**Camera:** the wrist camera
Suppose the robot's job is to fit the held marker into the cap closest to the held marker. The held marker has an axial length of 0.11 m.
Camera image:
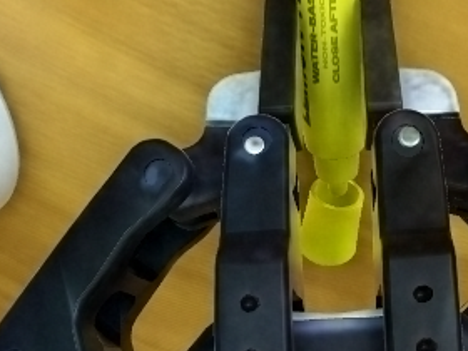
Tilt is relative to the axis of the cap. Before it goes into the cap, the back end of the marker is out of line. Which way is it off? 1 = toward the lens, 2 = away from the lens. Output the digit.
1

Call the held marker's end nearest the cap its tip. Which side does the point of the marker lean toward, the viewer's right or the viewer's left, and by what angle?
The viewer's right, 11°

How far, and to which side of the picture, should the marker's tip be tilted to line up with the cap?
11° to the left

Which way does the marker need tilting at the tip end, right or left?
Left

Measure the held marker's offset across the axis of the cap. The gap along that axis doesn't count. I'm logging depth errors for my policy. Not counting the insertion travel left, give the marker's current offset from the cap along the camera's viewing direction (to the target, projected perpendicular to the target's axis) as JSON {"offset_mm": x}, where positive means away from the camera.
{"offset_mm": -1.7}

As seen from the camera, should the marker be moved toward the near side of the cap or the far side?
far
